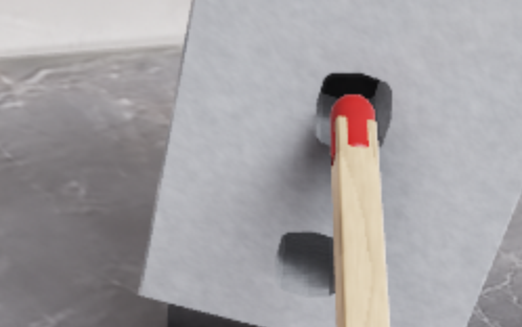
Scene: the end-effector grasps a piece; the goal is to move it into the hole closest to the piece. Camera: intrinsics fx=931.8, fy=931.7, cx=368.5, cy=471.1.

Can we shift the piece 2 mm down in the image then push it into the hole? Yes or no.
No. Tilt the piece's tail end 24° up in the image, pivoting on its leading end. Then make that move, and guide it straight in.
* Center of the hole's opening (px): (353,113)
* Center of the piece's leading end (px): (351,103)
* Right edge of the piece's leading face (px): (370,102)
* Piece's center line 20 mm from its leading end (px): (356,192)
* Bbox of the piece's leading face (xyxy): [333, 87, 369, 118]
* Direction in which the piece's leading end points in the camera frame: [-0.04, -0.87, 0.50]
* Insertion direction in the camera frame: [-0.04, -0.59, 0.81]
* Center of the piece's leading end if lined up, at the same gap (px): (353,115)
